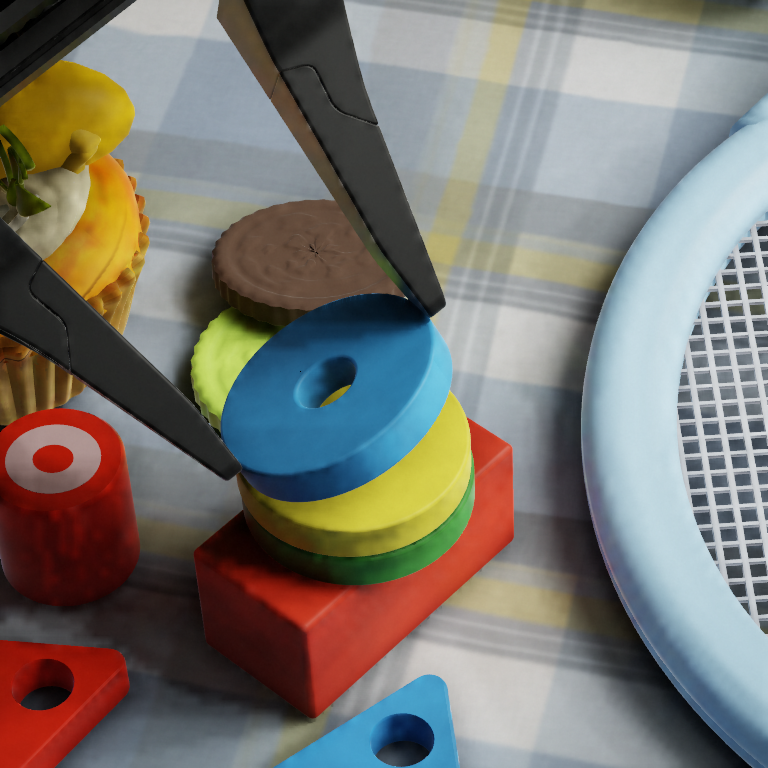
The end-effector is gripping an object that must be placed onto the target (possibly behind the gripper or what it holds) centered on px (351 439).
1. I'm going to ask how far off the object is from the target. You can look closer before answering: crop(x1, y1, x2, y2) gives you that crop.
crop(160, 220, 620, 680)
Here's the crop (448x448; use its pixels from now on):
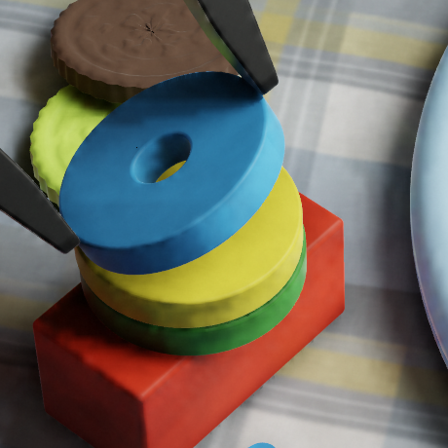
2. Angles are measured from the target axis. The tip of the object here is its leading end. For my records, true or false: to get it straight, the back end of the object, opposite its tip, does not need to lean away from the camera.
True
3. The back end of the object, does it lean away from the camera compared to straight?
Yes
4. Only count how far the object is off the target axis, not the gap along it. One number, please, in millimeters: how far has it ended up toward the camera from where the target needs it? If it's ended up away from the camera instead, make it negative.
+2.2 mm
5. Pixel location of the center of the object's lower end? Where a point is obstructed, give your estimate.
[180, 185]
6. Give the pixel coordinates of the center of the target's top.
[186, 213]
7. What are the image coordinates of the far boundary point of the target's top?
[180, 128]
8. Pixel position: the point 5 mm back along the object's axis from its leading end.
[168, 167]
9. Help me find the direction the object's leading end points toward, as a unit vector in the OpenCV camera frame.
[0.46, 0.65, 0.60]
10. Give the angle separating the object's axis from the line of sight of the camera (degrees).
53°
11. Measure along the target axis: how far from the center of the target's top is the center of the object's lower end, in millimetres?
10.5 mm
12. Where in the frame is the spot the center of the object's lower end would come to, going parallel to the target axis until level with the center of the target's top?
[183, 222]
